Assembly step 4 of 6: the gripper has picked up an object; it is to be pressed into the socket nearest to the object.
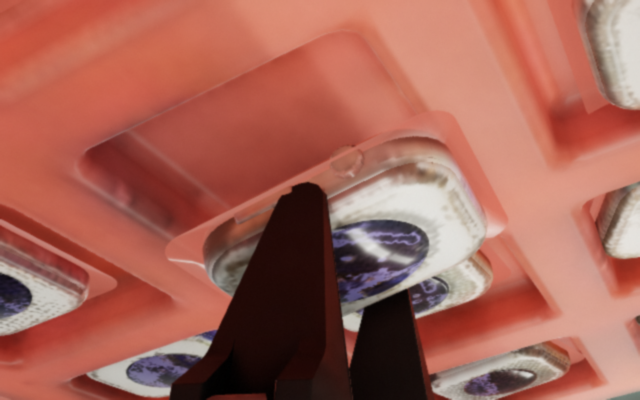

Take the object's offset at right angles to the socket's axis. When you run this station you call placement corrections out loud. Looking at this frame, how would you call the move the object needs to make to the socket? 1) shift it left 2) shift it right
1
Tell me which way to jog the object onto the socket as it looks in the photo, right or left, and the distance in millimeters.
Left, 9.1 millimeters
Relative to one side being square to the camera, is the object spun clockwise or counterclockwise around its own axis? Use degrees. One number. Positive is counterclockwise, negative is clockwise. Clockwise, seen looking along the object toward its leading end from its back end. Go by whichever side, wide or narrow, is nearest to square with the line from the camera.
14.7
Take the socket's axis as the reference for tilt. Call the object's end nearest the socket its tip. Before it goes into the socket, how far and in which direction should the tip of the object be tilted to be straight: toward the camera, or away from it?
2.3° toward the camera
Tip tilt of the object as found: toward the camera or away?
As found, the tip is tilted 2.3° away from the camera.
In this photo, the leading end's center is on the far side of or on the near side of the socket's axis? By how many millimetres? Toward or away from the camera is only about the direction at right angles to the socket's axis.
0.4 mm to the near side
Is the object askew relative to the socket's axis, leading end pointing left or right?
left
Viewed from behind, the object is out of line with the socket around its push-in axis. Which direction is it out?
Clockwise
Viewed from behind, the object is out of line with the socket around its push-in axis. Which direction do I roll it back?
Counterclockwise
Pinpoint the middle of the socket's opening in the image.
(288, 182)
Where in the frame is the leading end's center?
(342, 218)
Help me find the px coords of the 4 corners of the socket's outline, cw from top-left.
(57, 163), (357, 18), (483, 198), (245, 283)
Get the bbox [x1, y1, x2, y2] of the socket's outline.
[57, 18, 483, 283]
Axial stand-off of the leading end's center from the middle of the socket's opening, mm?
9.7 mm
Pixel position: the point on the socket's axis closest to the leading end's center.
(292, 225)
